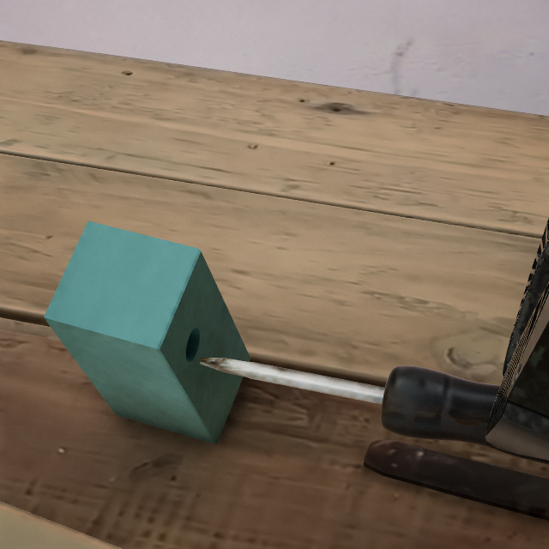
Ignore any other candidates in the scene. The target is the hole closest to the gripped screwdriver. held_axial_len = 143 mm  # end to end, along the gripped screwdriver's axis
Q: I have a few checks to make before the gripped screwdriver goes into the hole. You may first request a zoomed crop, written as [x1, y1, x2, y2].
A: [160, 280, 330, 450]
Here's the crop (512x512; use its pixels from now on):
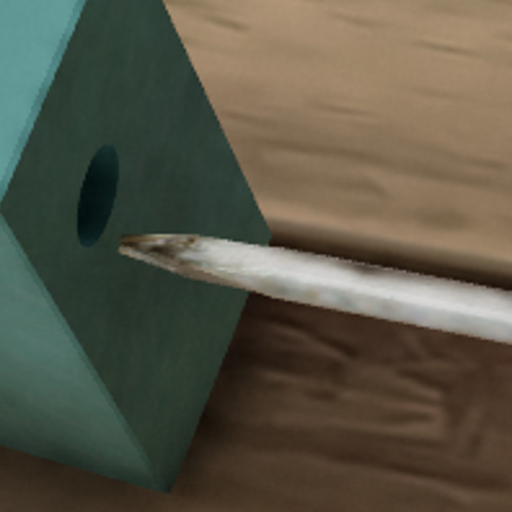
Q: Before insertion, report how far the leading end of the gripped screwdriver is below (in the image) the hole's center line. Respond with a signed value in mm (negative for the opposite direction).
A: 3.7
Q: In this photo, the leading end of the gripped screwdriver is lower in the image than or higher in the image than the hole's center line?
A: lower
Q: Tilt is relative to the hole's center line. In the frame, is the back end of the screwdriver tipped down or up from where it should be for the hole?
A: up
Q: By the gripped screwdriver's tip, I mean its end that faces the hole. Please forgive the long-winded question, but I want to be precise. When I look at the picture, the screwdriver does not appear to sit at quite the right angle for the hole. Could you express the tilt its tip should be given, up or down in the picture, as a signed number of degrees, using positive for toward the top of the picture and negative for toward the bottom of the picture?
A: +4°
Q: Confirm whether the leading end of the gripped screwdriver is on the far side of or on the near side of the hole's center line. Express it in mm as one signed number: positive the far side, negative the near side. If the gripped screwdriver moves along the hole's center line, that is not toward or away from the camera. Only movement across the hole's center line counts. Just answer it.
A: 3.4
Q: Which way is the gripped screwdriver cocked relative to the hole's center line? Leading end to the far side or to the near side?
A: near side
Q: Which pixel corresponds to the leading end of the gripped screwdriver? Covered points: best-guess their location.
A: [119, 243]
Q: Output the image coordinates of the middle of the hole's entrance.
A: [97, 195]
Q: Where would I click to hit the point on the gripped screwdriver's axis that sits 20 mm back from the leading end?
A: [329, 284]
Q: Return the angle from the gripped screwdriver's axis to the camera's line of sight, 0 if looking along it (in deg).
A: 75
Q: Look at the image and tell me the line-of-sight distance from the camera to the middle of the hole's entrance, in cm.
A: 38.0 cm
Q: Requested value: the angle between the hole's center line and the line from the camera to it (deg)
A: 70
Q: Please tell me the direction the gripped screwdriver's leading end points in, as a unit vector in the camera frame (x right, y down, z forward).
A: [-0.96, -0.17, 0.22]
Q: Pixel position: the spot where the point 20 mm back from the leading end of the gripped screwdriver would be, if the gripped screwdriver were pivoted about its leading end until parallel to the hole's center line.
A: [321, 298]
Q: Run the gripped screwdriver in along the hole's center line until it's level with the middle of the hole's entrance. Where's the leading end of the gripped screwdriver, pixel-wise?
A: [99, 237]
